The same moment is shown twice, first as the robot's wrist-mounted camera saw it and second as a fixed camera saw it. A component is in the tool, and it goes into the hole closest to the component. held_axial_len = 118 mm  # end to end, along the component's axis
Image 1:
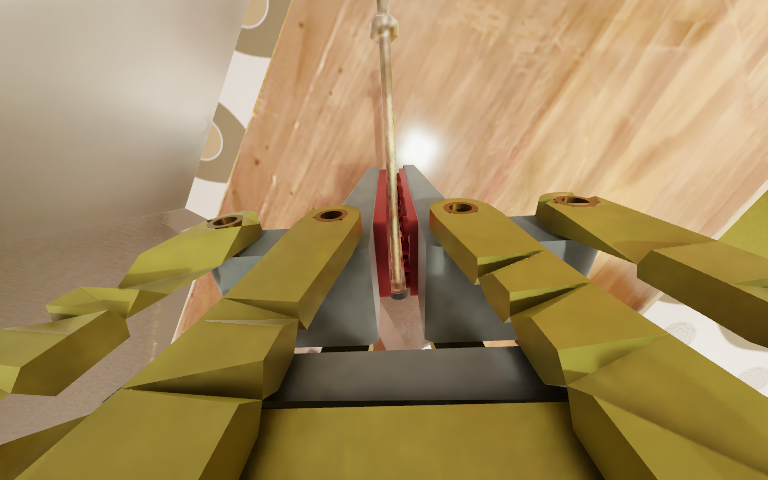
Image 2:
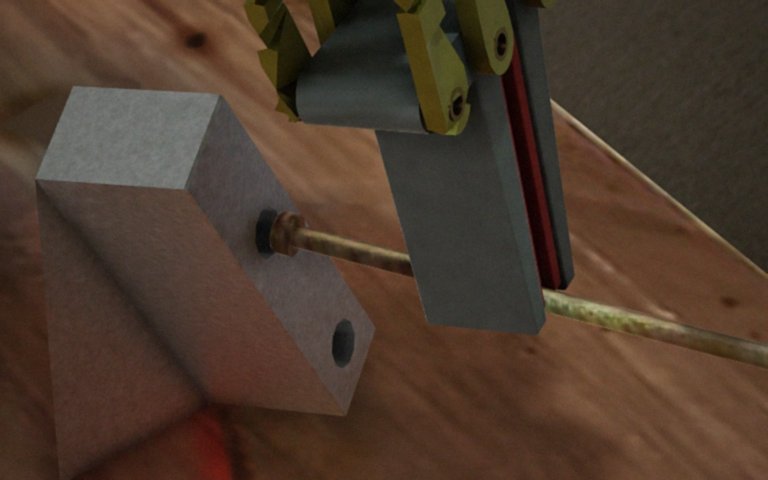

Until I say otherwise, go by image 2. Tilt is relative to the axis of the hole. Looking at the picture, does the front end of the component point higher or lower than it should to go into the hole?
higher
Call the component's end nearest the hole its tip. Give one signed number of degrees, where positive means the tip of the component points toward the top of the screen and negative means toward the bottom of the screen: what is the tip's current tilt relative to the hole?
9.3
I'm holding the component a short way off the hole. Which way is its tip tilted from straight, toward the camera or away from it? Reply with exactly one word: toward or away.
toward
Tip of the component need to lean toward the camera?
No
